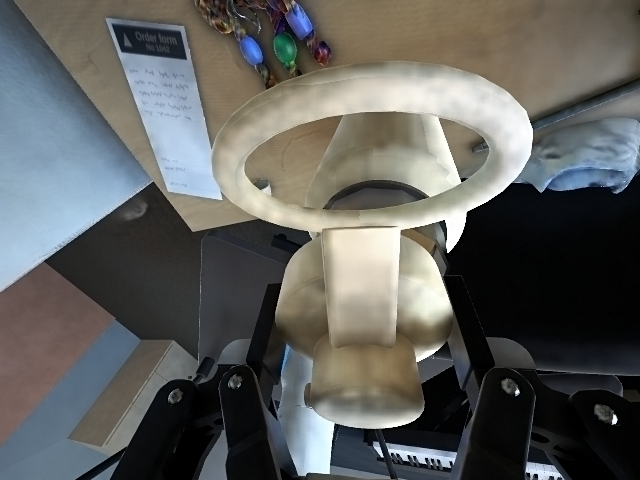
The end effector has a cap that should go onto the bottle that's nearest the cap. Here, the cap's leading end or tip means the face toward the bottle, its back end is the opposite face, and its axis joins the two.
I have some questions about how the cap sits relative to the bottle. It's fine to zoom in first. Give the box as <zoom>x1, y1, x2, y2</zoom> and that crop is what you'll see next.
<zoom>270, 210, 540, 480</zoom>
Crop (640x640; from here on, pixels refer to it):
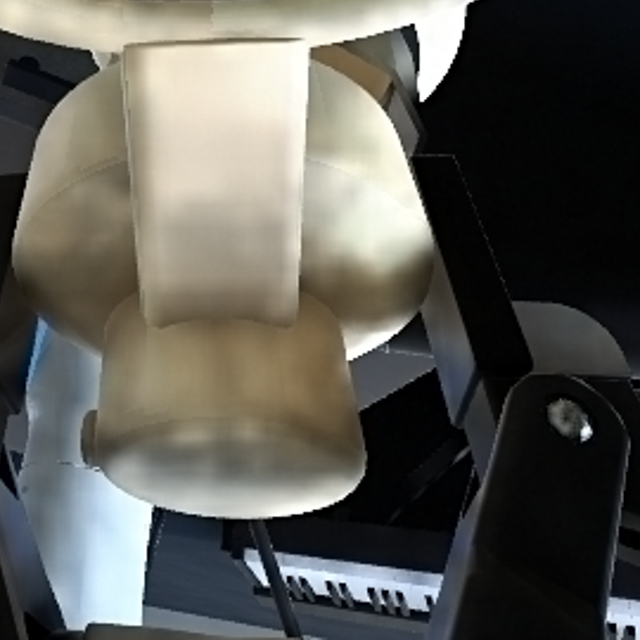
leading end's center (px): (211, 180)
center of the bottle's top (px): (250, 147)
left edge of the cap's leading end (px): (35, 175)
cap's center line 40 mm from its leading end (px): (220, 387)
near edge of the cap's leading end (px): (223, 38)
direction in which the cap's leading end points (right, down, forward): [0.08, -0.64, 0.76]
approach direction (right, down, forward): [0.21, -0.64, 0.74]
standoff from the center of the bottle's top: 6.0 mm
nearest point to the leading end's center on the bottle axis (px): (248, 170)
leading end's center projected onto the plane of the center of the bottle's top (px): (214, 158)
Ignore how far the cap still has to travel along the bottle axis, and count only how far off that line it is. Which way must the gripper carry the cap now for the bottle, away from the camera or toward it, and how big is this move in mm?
Toward the camera, 4.5 mm.
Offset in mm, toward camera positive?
-4.5 mm
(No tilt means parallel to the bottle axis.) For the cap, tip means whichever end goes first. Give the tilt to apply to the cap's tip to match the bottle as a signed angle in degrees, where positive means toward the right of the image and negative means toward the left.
+8°
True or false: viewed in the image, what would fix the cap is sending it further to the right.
True
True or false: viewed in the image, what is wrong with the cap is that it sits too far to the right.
False
